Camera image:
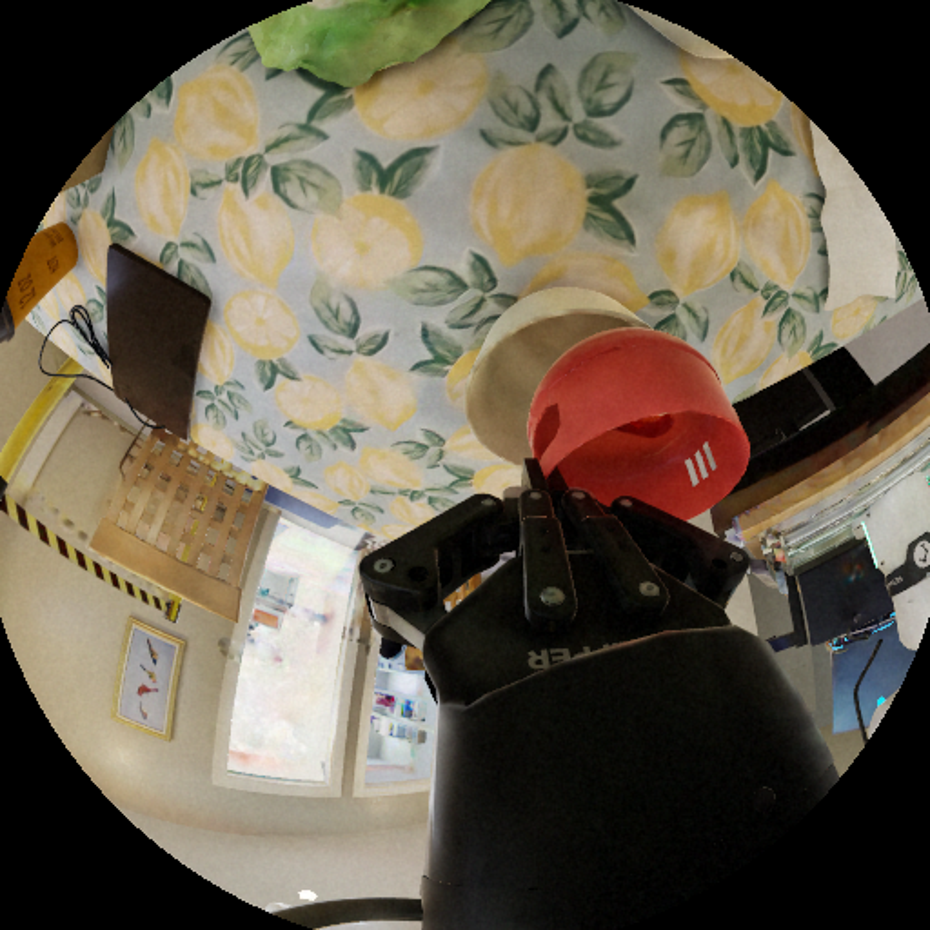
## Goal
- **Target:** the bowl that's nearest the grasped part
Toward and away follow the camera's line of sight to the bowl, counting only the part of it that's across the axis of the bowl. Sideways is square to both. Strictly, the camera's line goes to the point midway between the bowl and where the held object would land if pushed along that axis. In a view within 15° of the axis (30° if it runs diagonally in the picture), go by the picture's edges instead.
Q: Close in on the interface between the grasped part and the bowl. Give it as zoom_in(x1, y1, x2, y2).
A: zoom_in(390, 110, 880, 600)
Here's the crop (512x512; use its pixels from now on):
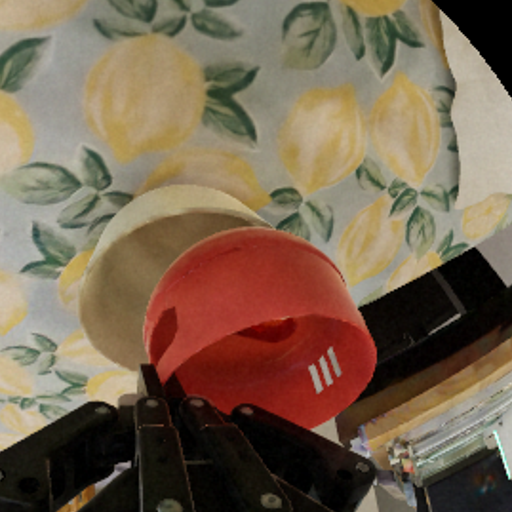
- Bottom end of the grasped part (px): (239, 301)
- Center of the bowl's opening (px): (194, 312)
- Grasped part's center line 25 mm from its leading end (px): (250, 332)
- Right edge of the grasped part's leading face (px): (319, 279)
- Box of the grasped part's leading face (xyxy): [154, 225, 319, 355]
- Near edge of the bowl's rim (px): (157, 219)
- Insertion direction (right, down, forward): [0.06, -0.81, 0.59]
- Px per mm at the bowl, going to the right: 1.6
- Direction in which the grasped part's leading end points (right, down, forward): [0.06, -0.81, 0.58]
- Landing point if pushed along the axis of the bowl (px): (239, 298)
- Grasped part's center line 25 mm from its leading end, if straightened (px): (250, 331)

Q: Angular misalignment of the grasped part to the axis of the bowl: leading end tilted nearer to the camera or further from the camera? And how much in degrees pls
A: Nearer, 1 deg

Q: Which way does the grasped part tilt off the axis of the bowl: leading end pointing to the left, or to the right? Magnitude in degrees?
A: 0 deg

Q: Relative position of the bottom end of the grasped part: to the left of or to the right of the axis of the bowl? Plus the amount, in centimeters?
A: Right, 2.9 cm
